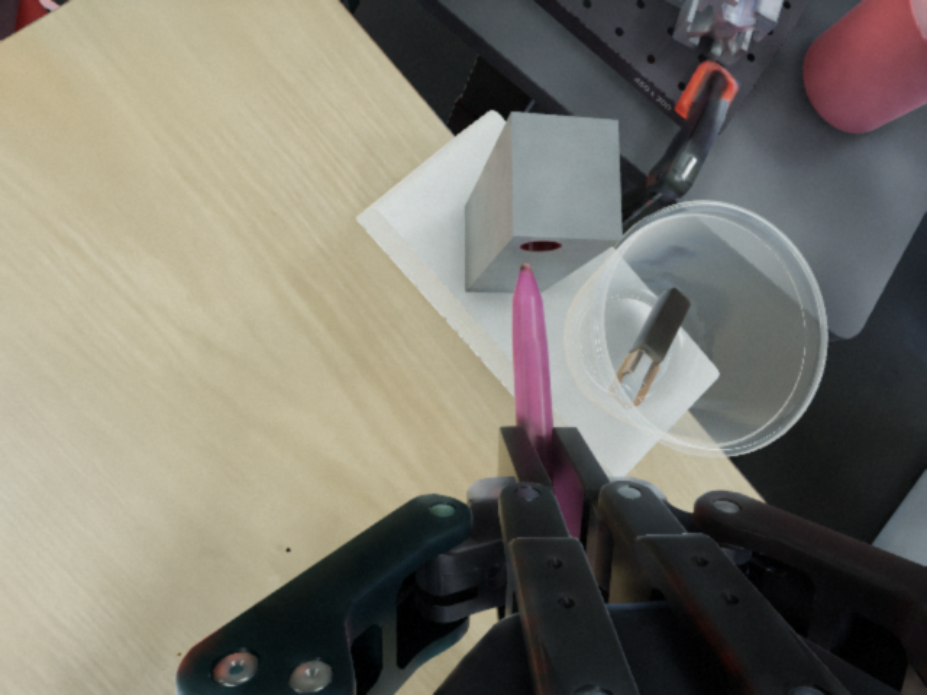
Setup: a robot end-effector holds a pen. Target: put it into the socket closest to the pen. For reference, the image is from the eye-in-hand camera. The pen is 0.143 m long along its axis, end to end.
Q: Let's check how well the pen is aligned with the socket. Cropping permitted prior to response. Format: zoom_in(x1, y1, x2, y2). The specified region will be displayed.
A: zoom_in(440, 220, 610, 390)
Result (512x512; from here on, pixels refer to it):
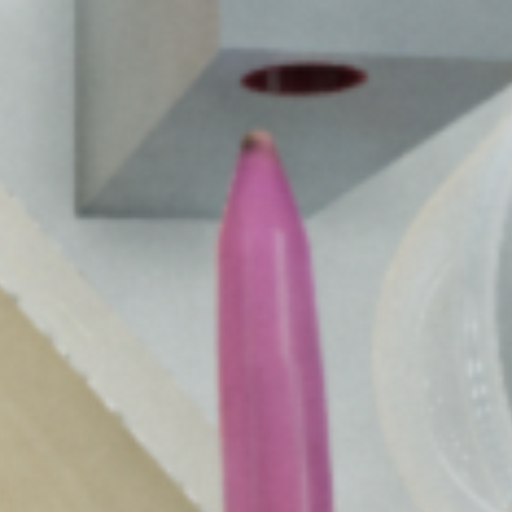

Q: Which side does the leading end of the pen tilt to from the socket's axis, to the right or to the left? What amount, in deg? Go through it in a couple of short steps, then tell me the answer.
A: Leading end at (256, 133)
30 mm back along its center line: (271, 393)
If it were straight, that would be at (261, 410)
The difference has a component of 10.9 px to the right
At about 9.69 px/mm, that's 10.9 / 9.69 = 1.1 mm
Its tail end leans asin(1.1 / 30) = 2° that way, so its leading end points to the left
Final answer: left, 2°

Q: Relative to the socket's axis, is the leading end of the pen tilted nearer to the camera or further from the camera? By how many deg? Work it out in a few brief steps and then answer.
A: If it were straight, the pen would be seen about 76° from end-on
It's seen about 61° from end-on
Its tail end leans 76 - 61 = 15° nearer to the camera, so its leading end points further from the camera
Final answer: further, 15°

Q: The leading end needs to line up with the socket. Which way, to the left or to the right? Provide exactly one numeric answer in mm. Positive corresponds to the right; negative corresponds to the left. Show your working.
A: Leading end at (256, 133), socket at (303, 79)
Gap along the axis ≈ 5.7 mm
Pushed straight in, it lands at (255, 81)
Its miss has a component of 48.1 px to the left
Scale that way ≈ 9.35 px/mm
Offset = 48.1 / 9.35 = 5.1 mm
Final answer: 5.1

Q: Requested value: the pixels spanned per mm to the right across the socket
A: 9.4

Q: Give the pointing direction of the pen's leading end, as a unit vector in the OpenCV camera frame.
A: [-0.01, -0.93, 0.36]

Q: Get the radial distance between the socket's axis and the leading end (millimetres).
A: 5.1 mm
